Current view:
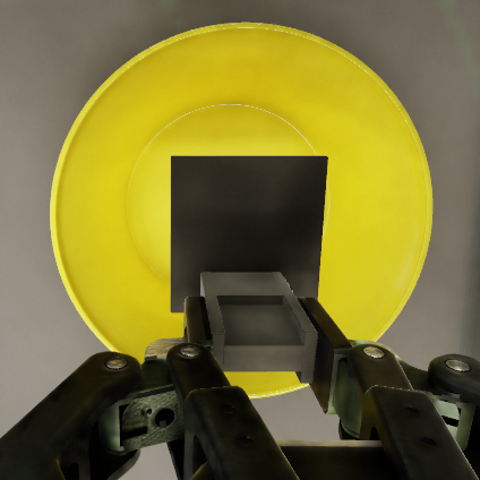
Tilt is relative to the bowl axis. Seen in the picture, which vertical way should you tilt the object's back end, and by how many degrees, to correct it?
Up, 5°
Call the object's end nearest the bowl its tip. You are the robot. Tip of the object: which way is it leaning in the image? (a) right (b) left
b
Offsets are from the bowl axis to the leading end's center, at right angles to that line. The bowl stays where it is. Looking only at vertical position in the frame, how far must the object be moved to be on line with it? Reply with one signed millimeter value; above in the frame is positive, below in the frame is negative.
-4.5 mm
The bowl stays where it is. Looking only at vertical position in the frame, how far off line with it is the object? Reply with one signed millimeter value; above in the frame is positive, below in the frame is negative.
+4.5 mm
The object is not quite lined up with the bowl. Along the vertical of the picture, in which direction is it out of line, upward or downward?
Upward
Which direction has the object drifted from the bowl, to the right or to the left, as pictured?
It has drifted to the left.
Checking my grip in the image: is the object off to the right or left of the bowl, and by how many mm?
Left, 1.1 mm
